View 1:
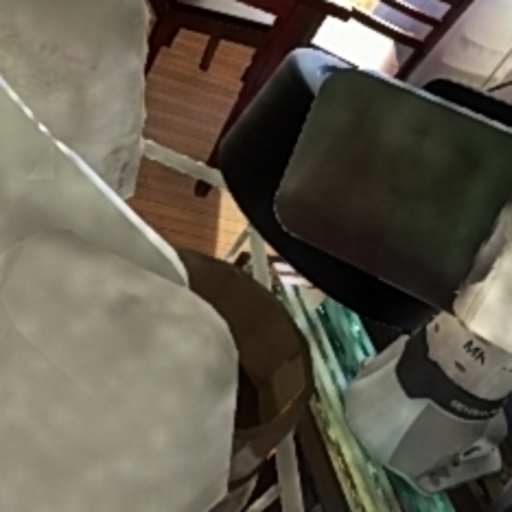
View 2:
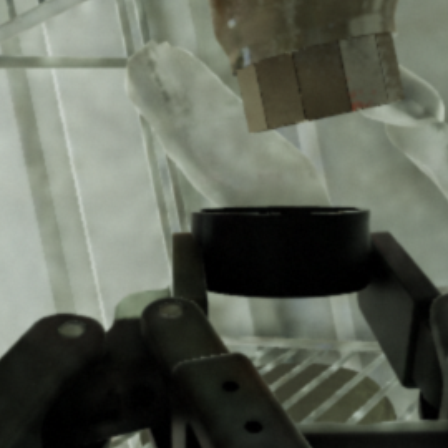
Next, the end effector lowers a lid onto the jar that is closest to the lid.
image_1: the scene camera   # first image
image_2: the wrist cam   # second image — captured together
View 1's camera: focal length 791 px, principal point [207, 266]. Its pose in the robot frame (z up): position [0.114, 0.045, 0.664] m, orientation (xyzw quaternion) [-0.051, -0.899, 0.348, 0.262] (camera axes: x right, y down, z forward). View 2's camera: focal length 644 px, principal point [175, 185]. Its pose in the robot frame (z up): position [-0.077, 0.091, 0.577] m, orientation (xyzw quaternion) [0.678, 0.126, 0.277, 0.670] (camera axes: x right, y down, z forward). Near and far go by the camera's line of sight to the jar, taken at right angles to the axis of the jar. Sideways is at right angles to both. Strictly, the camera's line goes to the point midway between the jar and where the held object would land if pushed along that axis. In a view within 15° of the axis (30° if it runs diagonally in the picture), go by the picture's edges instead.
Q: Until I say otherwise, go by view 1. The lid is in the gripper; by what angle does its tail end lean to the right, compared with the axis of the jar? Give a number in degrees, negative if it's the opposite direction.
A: +4.6
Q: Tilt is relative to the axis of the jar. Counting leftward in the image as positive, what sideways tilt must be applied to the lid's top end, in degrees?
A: 4.6°
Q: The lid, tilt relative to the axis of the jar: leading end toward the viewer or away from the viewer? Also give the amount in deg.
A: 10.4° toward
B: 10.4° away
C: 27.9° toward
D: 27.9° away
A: A
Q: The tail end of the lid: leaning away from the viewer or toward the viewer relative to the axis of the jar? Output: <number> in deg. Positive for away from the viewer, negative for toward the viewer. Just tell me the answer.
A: +10.4
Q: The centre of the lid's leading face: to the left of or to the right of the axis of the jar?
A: right
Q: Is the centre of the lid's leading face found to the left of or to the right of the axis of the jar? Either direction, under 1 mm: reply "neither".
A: right
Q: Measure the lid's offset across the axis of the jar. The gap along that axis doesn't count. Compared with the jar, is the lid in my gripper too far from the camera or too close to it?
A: It's too far from the camera.
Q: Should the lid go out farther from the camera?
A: No
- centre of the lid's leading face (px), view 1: [327, 225]
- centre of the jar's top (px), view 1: [214, 335]
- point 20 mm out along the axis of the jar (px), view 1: [273, 255]
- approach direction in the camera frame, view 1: [-0.44, 0.65, 0.62]
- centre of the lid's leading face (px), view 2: [278, 209]
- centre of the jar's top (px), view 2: [324, 117]
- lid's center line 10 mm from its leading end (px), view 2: [279, 249]
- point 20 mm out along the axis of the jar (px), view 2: [340, 195]
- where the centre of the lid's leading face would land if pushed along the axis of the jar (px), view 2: [262, 131]
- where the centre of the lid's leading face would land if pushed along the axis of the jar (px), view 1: [267, 302]
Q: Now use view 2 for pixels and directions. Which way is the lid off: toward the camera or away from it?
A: Toward the camera, 4 mm.
